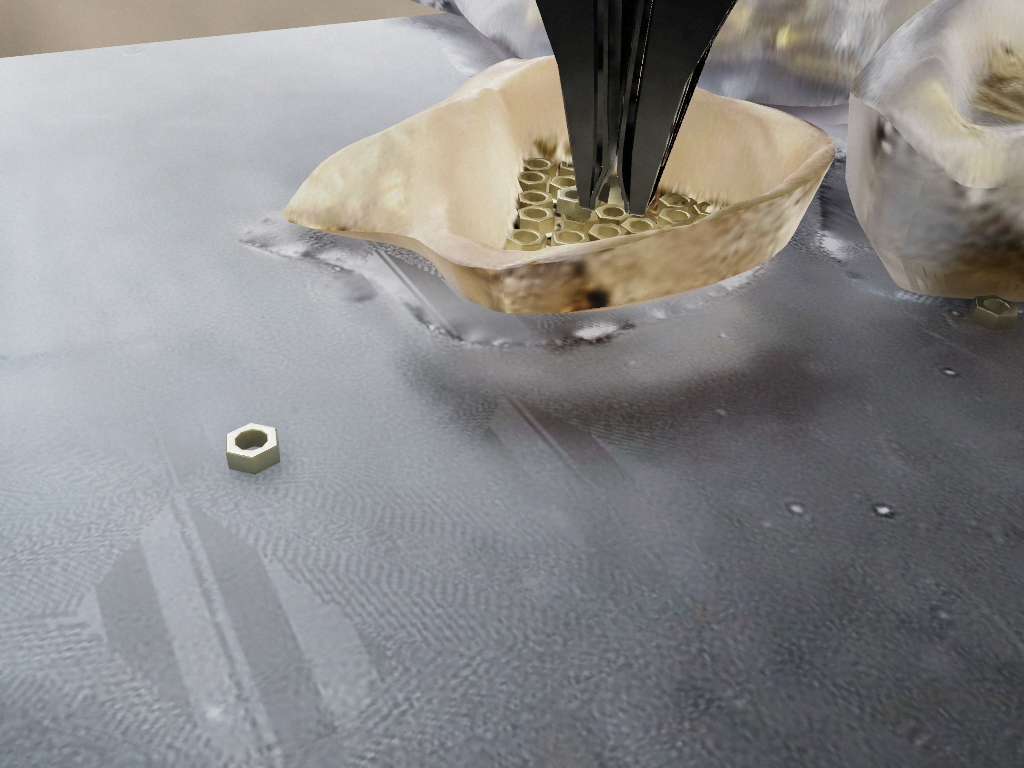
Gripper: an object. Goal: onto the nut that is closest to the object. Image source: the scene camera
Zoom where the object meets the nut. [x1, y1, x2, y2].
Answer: [540, 170, 650, 280]
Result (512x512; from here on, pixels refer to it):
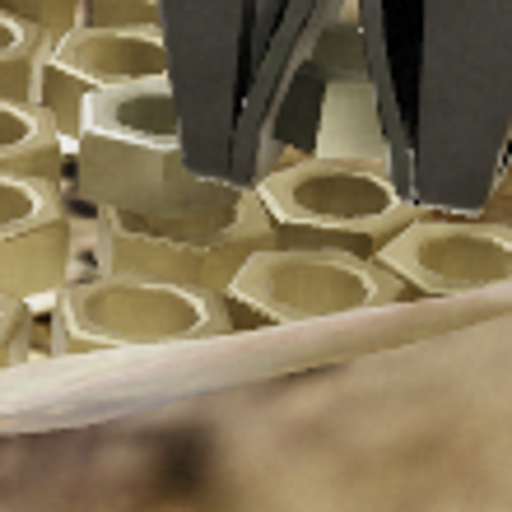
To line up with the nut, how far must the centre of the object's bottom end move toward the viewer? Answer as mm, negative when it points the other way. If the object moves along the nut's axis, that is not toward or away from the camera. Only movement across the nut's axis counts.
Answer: 0
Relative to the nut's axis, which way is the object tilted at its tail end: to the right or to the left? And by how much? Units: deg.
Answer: 3° right
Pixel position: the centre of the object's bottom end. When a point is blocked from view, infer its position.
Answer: [336, 127]
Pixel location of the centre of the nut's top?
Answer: [317, 284]
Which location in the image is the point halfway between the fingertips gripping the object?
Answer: [349, 100]
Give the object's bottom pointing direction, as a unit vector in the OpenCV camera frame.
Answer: [-0.09, 0.83, 0.55]
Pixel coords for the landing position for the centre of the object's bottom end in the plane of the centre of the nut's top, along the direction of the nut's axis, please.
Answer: [318, 287]
